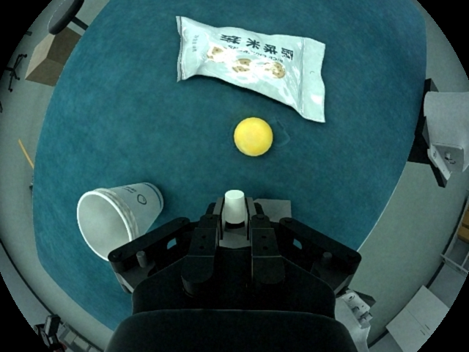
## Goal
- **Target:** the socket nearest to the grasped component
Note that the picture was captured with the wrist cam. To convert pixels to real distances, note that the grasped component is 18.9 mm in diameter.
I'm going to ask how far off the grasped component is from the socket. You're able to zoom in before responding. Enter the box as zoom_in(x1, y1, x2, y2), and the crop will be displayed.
zoom_in(210, 150, 310, 250)
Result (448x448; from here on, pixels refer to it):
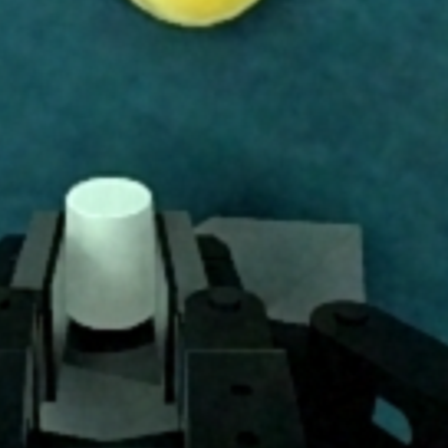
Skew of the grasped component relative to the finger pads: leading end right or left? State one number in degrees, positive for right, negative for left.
0
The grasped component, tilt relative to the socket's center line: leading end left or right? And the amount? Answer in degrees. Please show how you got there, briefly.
Leading end at (110, 302)
20 mm back along its center line: (109, 216)
If it were straight, that would be at (96, 207)
The difference has a component of 11.5 px right
At about 5.23 px/mm, that's 11.5 / 5.23 = 2.2 mm
Its tail end leans asin(2.2 / 20) = 6° that way, so its leading end points left
Answer: 6° left
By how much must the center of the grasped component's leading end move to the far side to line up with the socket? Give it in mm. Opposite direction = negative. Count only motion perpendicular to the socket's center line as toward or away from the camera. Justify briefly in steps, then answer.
Leading end at (110, 302), socket at (116, 328)
Gap along the axis ≈ 6.0 mm
Pushed straight in, it lands at (115, 328)
Its miss has a component of 0.2 px to the near side
Scale that way ≈ 1.99 px/mm
Offset = 0.2 / 1.99 = 0.1 mm
Answer: 0.1
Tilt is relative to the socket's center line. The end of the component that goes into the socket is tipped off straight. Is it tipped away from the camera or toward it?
away
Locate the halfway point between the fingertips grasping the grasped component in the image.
(111, 270)
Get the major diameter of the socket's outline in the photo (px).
110
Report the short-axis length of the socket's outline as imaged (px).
45
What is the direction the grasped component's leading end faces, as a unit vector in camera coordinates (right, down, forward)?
[0.01, 0.92, 0.38]
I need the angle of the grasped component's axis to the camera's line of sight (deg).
54
